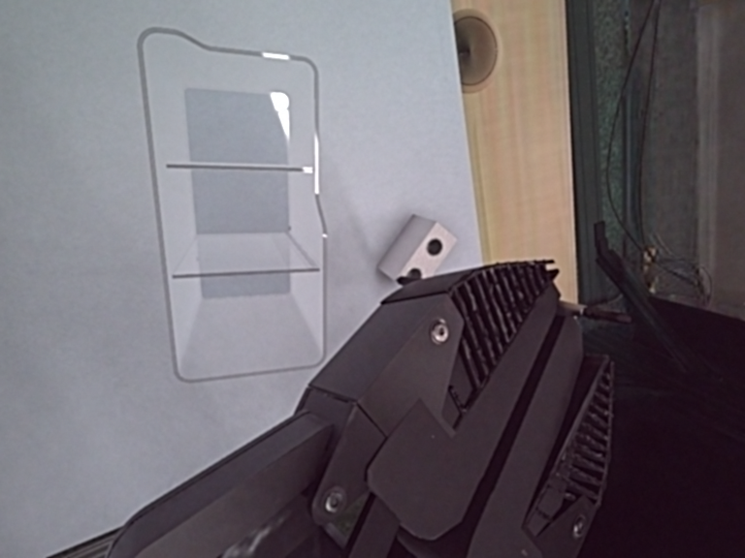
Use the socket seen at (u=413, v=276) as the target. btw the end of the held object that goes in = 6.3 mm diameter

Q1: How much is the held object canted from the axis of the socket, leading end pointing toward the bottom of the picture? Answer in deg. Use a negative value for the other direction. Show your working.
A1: Leading end at (399, 280)
50 mm back along its center line: (439, 287)
If it were straight, that would be at (436, 307)
The difference has a component of 19.2 px toward the top of the picture
At about 1.88 px/mm, that's 19.2 / 1.88 = 10.2 mm
Its rear end leans asin(10.2 / 50) = 12° that way, so its leading end points toward the bottom of the picture
So: 12
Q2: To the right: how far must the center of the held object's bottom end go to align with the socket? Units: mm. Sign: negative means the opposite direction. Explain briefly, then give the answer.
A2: Leading end at (399, 280), socket at (413, 276)
Gap along the axis ≈ 0.7 mm
Pushed straight in, it lands at (398, 280)
Its miss has a component of 15.0 px to the left
Scale that way ≈ 1.5 px/mm
Offset = 15.0 / 1.5 = 10.0 mm
So: 10.0
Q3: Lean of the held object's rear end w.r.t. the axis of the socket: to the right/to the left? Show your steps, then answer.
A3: Leading end at (399, 280)
50 mm back along its center line: (439, 287)
If it were straight, that would be at (436, 307)
The difference has a component of 4.0 px to the right
At about 1.81 px/mm, that's 4.0 / 1.81 = 2.2 mm
Its rear end leans asin(2.2 / 50) = 3° that way, so its leading end points to the left
So: right
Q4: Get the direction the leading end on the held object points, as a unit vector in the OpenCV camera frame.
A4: [-0.34, -0.07, 0.94]
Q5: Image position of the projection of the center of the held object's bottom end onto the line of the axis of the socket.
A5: (414, 276)
